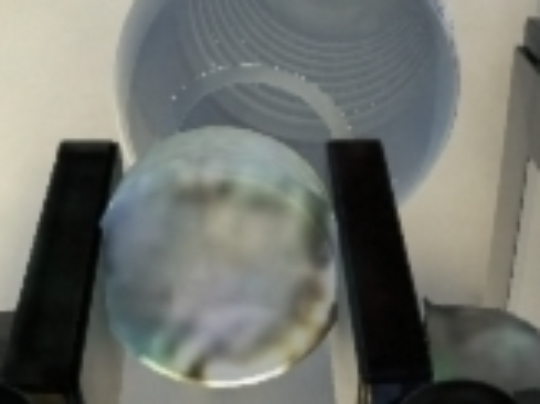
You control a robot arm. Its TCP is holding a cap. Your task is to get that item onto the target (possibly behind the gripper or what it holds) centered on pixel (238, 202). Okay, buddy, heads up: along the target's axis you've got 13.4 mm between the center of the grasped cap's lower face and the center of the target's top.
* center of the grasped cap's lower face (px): (221, 236)
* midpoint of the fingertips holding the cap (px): (222, 202)
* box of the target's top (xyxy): [149, 119, 328, 278]
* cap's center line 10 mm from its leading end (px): (219, 268)
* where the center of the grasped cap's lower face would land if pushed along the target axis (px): (240, 187)
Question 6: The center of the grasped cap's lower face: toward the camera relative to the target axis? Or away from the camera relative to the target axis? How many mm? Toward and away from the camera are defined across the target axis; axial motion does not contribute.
toward, 2.3 mm
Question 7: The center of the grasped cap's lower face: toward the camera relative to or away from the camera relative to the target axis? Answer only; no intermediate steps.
toward
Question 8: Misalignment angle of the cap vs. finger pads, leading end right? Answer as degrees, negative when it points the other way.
-0.1
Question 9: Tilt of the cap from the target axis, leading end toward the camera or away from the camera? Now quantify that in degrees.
away, 11.5°
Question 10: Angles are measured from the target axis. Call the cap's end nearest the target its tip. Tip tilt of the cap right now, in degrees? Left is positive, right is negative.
+6.5°
